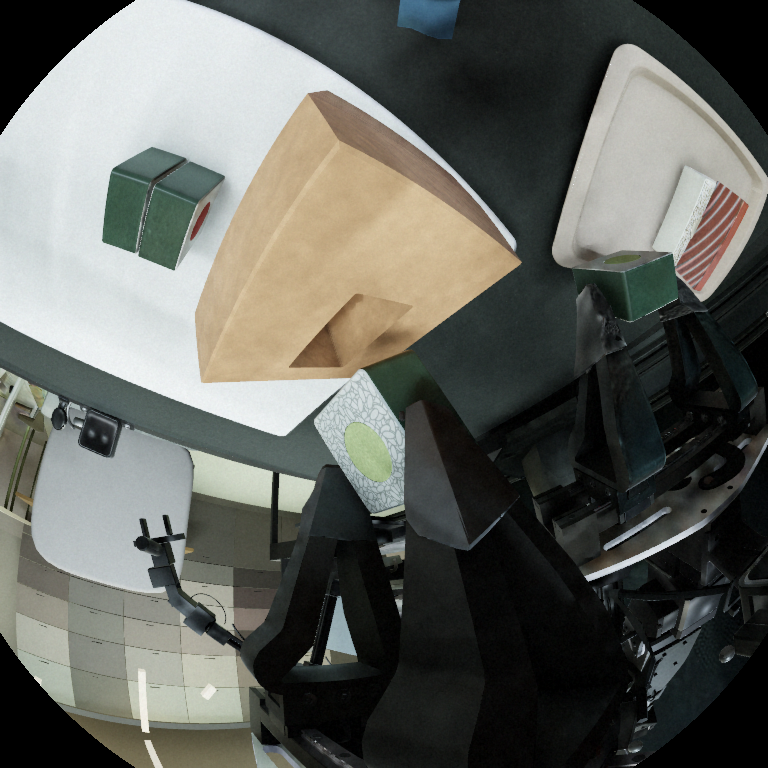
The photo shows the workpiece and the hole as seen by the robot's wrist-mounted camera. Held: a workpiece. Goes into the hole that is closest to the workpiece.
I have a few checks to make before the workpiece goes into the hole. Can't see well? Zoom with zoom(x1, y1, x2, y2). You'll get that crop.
zoom(200, 240, 510, 550)
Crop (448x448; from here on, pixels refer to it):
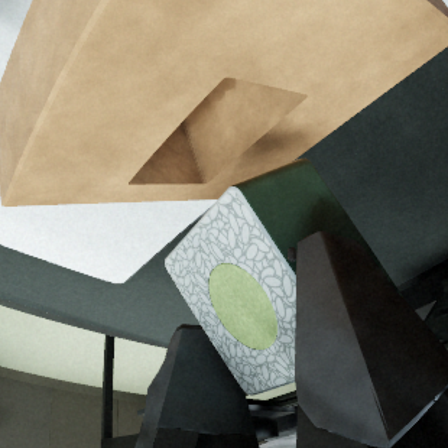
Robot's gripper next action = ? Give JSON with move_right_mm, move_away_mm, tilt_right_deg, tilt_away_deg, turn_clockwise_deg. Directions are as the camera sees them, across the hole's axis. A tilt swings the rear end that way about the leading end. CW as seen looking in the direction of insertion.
{"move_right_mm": 2.0, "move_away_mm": -0.1, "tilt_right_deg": -13, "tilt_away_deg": -7, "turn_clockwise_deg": 9}
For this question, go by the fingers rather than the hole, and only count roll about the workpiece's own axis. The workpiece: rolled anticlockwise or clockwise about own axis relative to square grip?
anticlockwise
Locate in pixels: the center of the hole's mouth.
(213, 141)
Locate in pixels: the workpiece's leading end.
(228, 211)
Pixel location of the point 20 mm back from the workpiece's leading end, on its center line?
(279, 291)
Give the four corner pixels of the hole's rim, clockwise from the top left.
(224, 76), (310, 95), (206, 184), (126, 184)
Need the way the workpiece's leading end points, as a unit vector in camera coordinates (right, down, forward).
[-0.54, -0.83, 0.15]
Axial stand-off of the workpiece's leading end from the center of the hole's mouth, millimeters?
17 mm
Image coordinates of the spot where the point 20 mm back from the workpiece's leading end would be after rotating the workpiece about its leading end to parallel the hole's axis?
(260, 300)
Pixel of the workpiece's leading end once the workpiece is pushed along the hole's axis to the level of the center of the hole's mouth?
(205, 144)
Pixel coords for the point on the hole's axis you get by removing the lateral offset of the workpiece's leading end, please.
(237, 208)
